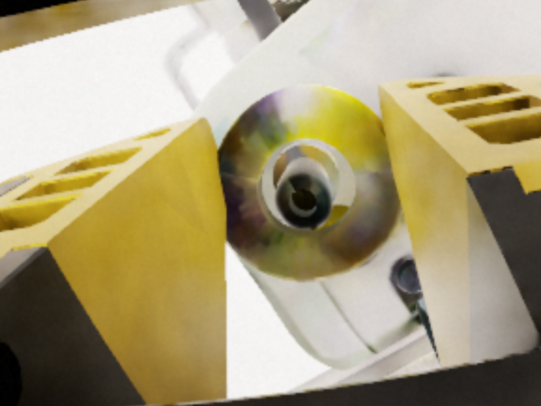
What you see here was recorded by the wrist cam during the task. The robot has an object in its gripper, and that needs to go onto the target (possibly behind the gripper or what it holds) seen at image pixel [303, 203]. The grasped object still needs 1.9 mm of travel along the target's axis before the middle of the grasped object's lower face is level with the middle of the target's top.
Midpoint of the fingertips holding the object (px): (298, 130)
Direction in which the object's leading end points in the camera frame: [0.05, -0.16, 0.99]
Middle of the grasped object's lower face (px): (306, 182)
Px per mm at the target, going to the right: 5.2

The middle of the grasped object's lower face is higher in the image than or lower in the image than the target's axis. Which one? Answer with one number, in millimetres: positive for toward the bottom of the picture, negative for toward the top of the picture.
-4.3

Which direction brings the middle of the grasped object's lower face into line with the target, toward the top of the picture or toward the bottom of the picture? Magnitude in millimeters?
Down, 4.3 mm
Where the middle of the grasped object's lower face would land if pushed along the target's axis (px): (306, 180)
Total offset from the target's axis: 4.4 mm
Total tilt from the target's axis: 2.2°
